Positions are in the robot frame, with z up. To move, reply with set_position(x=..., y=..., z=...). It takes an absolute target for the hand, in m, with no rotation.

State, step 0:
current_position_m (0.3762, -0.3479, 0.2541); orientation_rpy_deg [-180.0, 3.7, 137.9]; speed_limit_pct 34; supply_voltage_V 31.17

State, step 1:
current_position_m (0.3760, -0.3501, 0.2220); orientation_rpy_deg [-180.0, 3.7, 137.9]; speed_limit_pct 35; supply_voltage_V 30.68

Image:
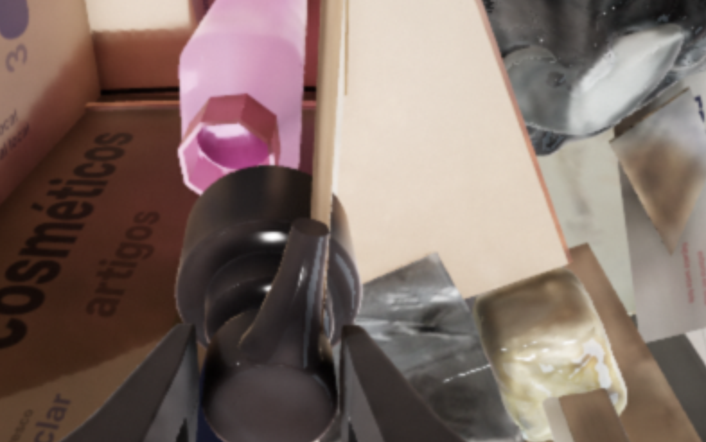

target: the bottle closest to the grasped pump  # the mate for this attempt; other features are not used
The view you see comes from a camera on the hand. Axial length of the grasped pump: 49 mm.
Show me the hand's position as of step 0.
(0.3762, -0.3479, 0.2541)
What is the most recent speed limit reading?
35%
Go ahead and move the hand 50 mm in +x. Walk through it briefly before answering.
Now at (0.3760, -0.3501, 0.2220)
Move by (0.0500, 0.0000, 0.0000)
x: 0.3760 + 0.0500 = 0.4260
y: -0.3501 + 0.0000 = -0.3501
z: 0.2220 + 0.0000 = 0.2220
Answer: set_position(x=0.4260, y=-0.3501, z=0.2220)
